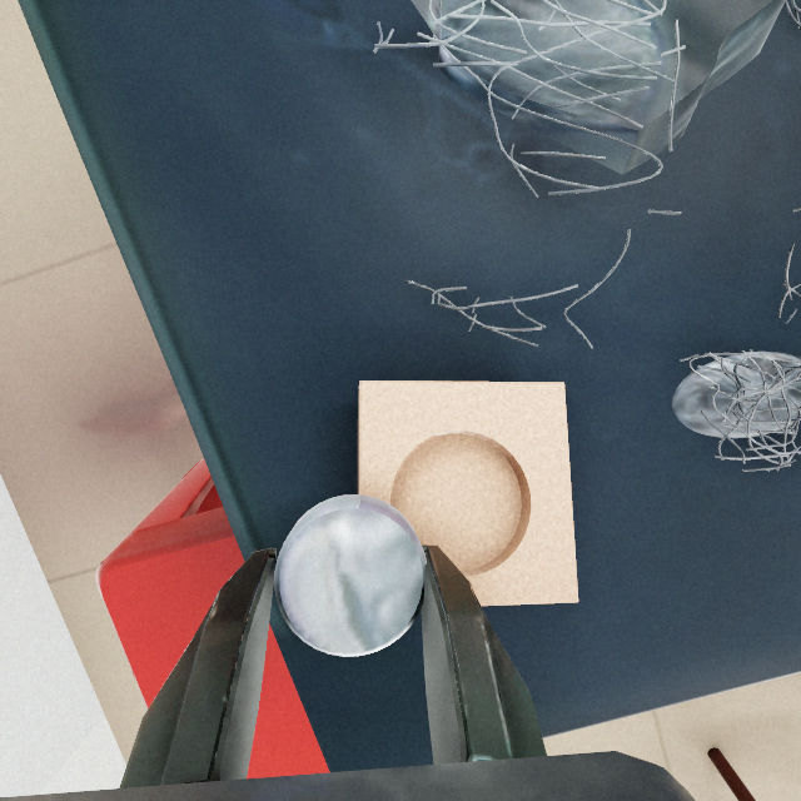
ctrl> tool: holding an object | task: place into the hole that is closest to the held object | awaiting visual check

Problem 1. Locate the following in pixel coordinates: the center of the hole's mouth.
(461, 502)
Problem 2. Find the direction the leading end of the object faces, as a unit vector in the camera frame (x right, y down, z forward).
[-0.09, 0.04, 1.00]
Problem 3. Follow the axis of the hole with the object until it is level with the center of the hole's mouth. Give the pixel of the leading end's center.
(352, 561)
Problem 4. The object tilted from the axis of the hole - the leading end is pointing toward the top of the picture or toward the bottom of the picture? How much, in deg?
7 degrees up
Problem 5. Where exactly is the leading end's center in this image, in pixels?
(352, 564)
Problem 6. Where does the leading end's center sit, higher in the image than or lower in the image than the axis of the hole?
lower
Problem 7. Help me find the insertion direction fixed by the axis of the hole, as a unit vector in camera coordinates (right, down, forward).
[-0.10, 0.16, 0.98]
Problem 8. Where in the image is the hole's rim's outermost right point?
(531, 501)
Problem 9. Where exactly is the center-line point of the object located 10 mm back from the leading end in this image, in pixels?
(352, 575)
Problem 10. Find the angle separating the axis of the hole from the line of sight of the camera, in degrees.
13
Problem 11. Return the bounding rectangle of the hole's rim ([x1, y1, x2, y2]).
[390, 430, 530, 576]
